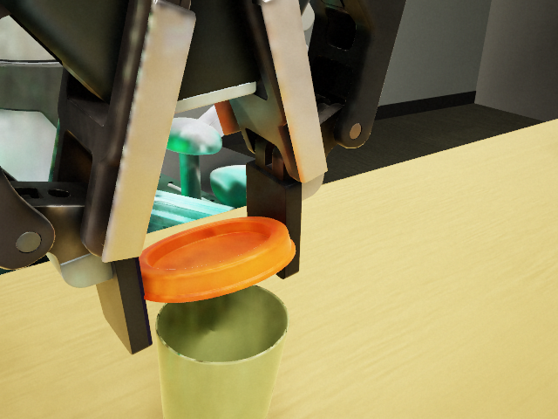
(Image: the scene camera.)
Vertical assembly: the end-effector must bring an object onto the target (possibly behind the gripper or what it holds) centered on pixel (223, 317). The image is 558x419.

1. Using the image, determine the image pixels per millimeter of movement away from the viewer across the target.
1.8
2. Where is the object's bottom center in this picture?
(216, 265)
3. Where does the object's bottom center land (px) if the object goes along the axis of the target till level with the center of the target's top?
(217, 322)
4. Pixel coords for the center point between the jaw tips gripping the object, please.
(206, 300)
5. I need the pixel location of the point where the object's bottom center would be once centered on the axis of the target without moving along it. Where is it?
(222, 260)
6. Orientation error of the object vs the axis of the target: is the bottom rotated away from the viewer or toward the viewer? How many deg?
Toward, 11°
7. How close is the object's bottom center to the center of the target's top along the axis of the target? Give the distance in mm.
21.5 mm
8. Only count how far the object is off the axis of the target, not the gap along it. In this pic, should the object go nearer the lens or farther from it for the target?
Farther
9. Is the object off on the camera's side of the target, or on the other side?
the camera's side
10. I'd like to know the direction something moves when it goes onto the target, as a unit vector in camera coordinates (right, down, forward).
[-0.02, 0.91, 0.41]
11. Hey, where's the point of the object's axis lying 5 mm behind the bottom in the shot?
(212, 249)
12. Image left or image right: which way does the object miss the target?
Image left
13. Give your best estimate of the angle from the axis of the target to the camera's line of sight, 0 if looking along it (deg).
55°
